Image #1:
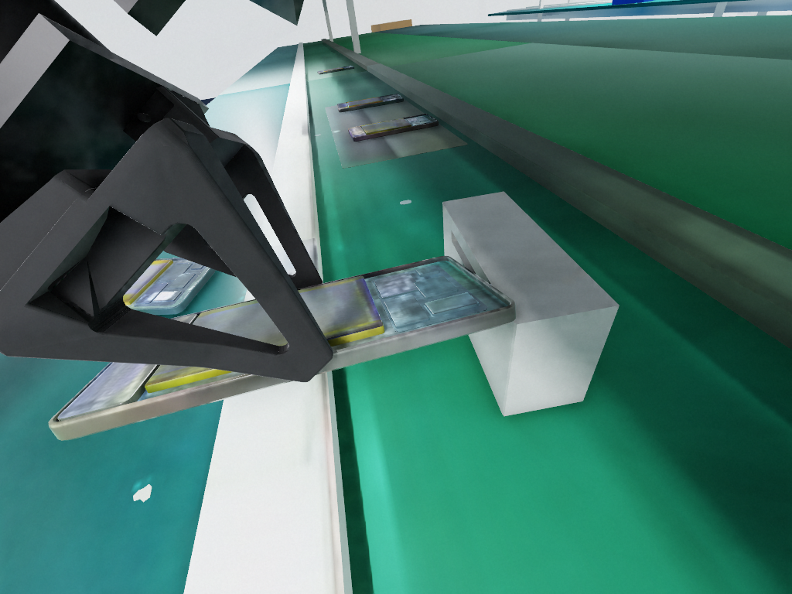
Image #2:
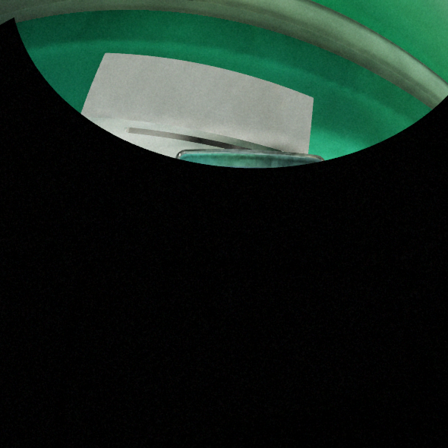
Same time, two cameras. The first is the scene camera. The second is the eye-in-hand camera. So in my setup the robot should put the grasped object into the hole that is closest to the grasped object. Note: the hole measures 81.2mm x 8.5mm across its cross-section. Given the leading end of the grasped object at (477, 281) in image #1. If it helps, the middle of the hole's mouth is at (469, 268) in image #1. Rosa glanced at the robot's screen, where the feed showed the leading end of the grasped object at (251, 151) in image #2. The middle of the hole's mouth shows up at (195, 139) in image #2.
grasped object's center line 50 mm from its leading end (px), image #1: (378, 305)
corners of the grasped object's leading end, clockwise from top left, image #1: (449, 254), (518, 302), (519, 320), (450, 267)
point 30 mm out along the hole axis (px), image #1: (418, 277)
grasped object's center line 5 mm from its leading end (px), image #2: (251, 160)
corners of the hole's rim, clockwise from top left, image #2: (124, 126), (265, 153), (260, 157), (125, 132)
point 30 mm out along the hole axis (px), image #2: (185, 189)
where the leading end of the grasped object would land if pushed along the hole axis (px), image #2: (253, 142)
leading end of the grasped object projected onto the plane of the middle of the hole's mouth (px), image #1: (488, 279)
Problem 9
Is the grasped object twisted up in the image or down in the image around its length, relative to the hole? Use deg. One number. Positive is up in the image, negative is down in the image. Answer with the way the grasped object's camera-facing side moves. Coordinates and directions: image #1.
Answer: 16
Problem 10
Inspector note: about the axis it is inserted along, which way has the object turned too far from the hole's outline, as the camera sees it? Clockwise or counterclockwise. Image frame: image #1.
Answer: counterclockwise
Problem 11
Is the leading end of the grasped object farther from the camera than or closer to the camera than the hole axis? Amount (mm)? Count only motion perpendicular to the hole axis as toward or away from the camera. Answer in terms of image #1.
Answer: closer, 32 mm
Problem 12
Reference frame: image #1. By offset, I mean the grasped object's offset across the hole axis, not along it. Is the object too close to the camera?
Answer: Yes.
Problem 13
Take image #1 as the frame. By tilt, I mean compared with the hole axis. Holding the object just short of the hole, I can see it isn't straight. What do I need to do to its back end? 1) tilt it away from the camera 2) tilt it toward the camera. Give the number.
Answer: 1
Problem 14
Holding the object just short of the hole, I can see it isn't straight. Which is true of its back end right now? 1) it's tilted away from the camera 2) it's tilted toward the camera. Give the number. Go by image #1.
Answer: 2
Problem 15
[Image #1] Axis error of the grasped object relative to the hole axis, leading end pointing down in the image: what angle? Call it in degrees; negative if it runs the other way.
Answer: -3
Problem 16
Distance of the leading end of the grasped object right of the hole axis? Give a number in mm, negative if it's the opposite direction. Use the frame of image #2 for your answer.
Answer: 31
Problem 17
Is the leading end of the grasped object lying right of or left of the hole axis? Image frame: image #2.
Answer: right
